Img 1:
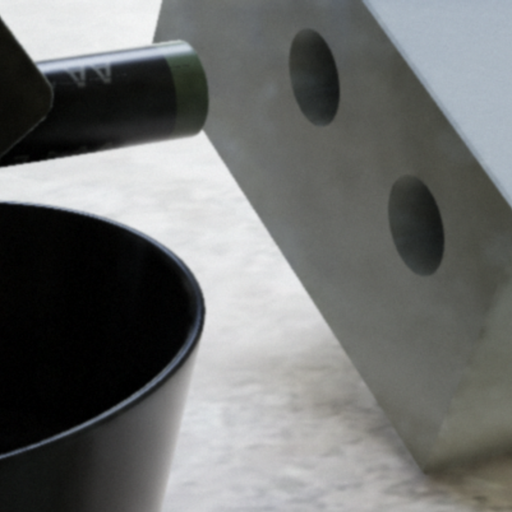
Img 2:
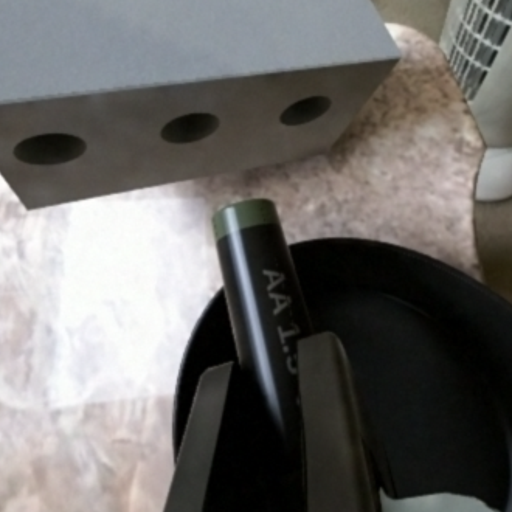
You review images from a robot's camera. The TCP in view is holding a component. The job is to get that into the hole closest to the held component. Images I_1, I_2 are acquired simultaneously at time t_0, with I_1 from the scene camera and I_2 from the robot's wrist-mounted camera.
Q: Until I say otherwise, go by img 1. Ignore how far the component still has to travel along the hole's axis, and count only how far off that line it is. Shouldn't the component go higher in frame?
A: No

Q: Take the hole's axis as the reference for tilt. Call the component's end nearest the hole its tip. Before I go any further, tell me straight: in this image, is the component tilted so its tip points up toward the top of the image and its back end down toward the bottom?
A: No

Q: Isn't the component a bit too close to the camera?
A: Yes
